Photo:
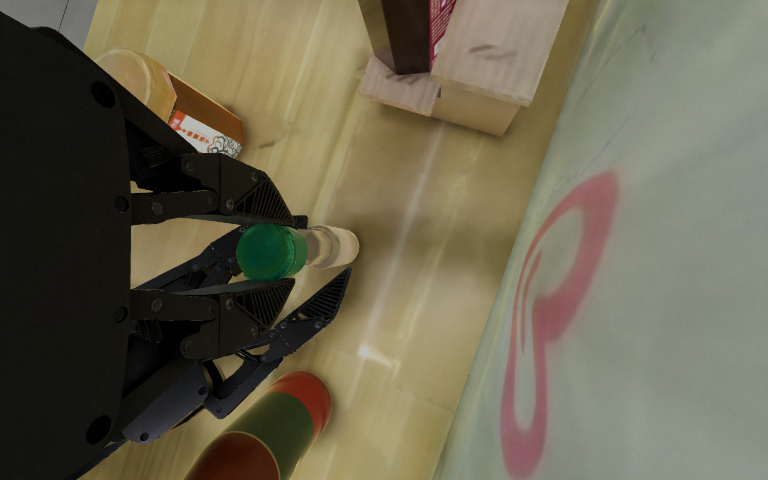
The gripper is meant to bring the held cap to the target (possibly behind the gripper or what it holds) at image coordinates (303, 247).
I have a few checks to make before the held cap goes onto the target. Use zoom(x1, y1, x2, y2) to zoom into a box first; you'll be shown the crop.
zoom(240, 210, 340, 310)
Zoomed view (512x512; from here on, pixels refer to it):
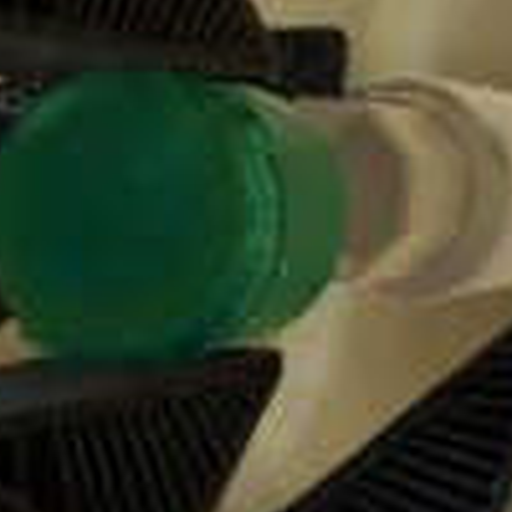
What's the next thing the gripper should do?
Shift the held cap 3.2 mm toward the top of the picture and 2.3 mm toward the viewer. Then slide it straight on.
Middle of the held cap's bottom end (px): [224, 214]
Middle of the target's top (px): [324, 189]
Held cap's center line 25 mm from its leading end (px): [124, 218]
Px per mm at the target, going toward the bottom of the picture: 7.0
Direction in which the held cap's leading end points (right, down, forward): [0.13, 0.02, 0.99]
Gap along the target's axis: 25.5 mm
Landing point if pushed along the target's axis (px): [309, 212]
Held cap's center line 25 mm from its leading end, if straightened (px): [118, 217]
